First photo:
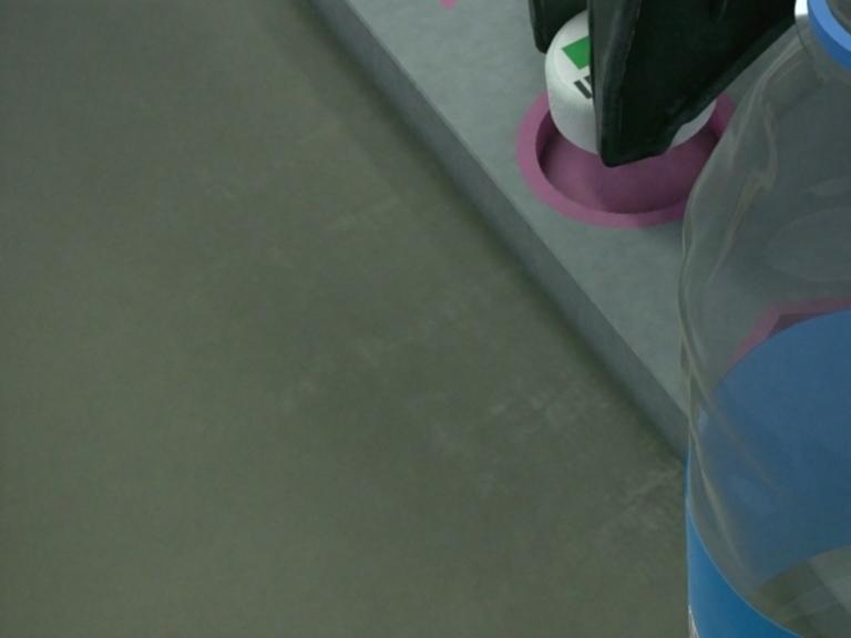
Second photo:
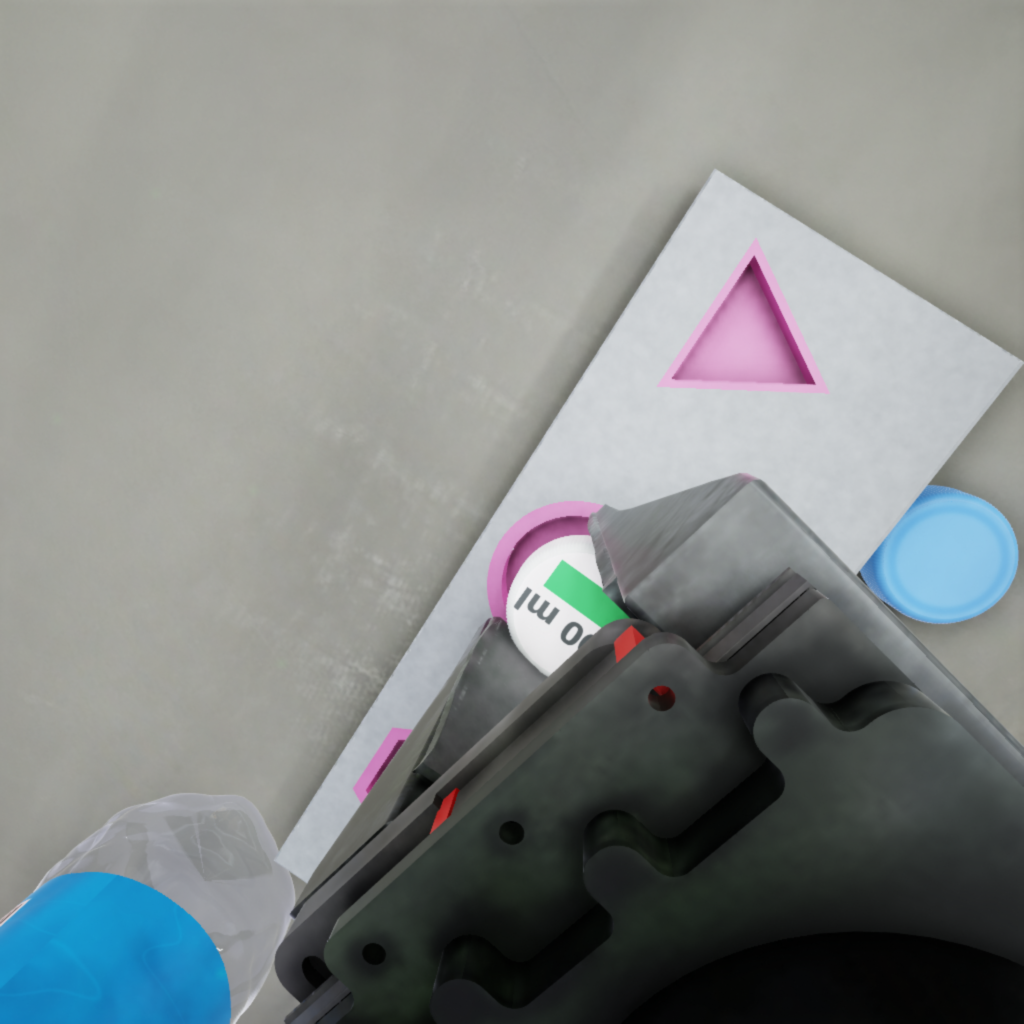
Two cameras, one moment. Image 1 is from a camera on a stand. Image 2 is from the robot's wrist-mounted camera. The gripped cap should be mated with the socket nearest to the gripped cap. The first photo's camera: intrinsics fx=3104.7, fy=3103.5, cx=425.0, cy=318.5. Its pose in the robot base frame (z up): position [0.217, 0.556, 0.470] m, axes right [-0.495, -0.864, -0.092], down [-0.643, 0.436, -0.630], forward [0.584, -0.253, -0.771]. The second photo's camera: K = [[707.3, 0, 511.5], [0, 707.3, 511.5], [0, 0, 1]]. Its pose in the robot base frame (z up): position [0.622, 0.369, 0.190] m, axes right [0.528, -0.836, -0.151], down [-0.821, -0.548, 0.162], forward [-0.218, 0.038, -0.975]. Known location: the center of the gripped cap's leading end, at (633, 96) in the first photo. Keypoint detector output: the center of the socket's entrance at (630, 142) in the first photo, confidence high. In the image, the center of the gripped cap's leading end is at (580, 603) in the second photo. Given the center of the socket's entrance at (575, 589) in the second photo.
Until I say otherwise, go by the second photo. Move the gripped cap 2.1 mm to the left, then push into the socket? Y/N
No. Tilt the gripped cap's back end 3.6 degrees away from the viewer, pivoting on its leading end. Then make that move, and guide it straight in.
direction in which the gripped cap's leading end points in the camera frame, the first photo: [0.15, 0.65, 0.75]
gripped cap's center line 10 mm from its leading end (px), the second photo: (578, 613)
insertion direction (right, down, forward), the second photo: [0.15, -0.16, 0.98]
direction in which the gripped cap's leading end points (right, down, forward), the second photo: [0.15, -0.10, 0.98]
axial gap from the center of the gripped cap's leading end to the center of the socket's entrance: 11.2 mm
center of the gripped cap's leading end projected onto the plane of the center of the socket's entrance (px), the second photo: (583, 590)
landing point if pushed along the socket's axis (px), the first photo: (635, 135)

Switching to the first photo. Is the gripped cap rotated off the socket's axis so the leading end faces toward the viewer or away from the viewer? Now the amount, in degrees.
1.5 degrees toward

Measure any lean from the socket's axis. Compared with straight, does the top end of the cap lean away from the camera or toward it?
away
